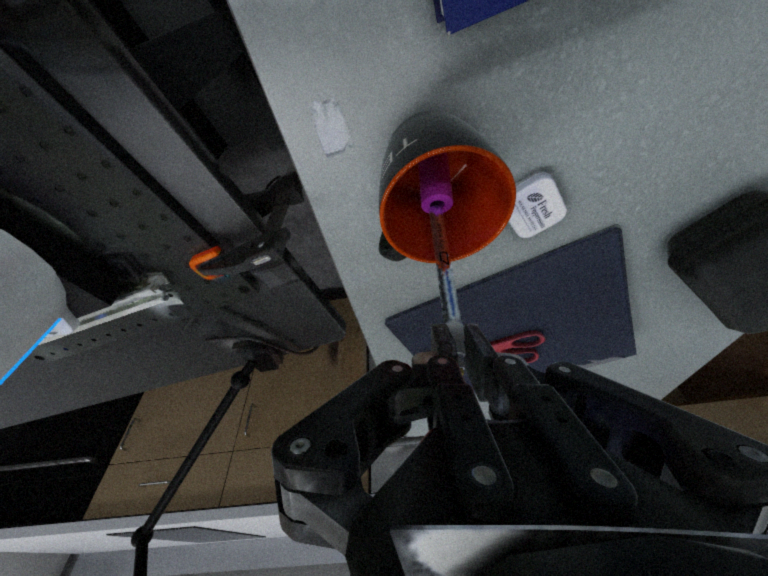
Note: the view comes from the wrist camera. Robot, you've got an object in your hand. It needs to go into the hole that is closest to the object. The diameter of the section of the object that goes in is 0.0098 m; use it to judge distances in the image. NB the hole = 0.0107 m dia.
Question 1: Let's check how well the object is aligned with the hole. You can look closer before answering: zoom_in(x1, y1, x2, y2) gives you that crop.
zoom_in(380, 170, 480, 270)
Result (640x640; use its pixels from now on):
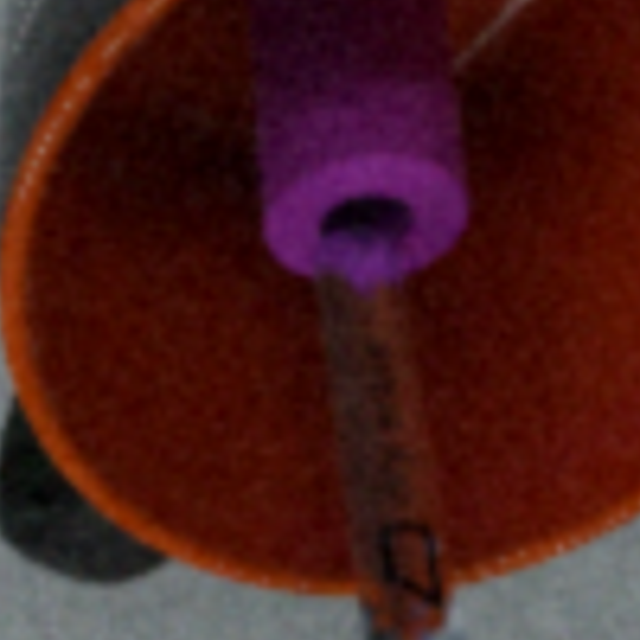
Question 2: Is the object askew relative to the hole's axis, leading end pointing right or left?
left
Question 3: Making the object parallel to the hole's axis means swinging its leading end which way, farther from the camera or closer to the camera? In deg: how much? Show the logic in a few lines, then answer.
If it were straight, the object would be seen about 55° from end-on
It's seen about 40° from end-on
Its tail end leans 55 - 40 = 15° closer to the camera, so its leading end points farther from the camera
So: closer, 15 deg
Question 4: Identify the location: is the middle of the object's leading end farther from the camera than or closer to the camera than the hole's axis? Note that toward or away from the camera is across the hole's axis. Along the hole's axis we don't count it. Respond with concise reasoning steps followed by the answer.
Leading end at [354, 254], hole at [366, 224]
Gap along the axis ≈ 2.3 mm
Pushed straight in, it lands at [353, 238]
Its miss has a component of 12.0 px farther from the camera
Scale that way ≈ 5.2 px/mm
Offset = 12.0 / 5.2 = 2.3 mm
So: farther
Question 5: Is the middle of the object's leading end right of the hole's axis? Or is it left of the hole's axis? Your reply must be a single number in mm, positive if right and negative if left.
-1.6
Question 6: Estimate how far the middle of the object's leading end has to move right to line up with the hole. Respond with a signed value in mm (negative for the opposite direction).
1.6
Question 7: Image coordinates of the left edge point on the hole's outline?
[319, 230]
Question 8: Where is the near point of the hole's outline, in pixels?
[363, 195]
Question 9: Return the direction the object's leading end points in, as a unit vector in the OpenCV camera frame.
[0.00, -0.81, 0.59]
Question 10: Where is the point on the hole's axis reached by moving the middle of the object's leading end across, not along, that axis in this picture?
[367, 240]
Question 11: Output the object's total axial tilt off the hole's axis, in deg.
15 deg
